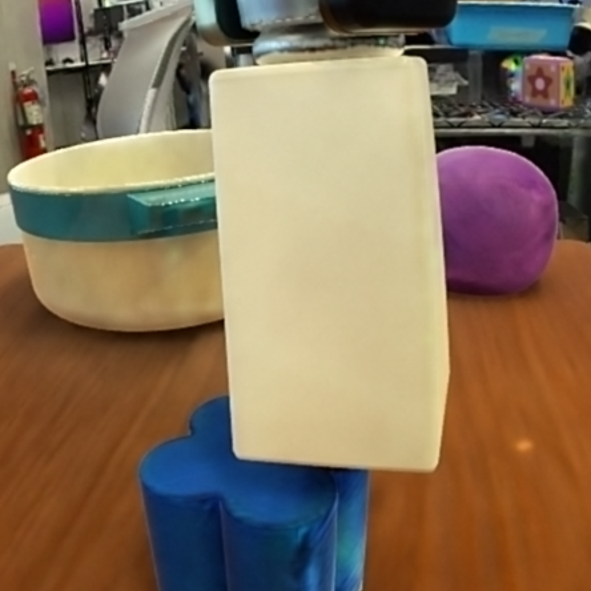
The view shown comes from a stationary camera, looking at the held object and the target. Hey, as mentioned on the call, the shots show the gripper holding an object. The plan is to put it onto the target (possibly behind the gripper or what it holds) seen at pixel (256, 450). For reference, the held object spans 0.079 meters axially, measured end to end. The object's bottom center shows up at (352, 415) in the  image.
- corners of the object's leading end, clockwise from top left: (288, 369), (449, 375), (436, 477), (231, 461)
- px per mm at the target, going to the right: 5.5
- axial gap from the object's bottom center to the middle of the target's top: 8.8 mm
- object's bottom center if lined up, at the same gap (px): (254, 409)
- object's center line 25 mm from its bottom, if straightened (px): (352, 279)
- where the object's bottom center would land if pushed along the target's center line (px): (351, 457)
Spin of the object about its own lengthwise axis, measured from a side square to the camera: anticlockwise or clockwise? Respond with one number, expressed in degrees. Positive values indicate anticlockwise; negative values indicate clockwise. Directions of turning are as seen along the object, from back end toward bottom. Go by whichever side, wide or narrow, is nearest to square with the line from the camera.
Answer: -11
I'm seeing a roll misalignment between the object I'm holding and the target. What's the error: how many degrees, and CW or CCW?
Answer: 11° CCW
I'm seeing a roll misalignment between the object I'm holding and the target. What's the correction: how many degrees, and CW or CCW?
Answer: 11° CW
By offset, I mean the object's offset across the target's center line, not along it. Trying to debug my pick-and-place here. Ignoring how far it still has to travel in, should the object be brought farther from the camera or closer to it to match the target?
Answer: Farther
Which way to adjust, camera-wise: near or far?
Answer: Far.
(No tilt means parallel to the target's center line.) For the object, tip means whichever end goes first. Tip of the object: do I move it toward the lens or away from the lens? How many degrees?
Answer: Away from the lens, 4°
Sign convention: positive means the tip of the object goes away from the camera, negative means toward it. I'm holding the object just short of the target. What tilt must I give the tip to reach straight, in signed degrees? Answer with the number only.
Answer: 4
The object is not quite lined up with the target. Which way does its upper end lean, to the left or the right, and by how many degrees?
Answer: To the left, 2°
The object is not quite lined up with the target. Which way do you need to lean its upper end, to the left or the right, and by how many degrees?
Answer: To the right, 2°
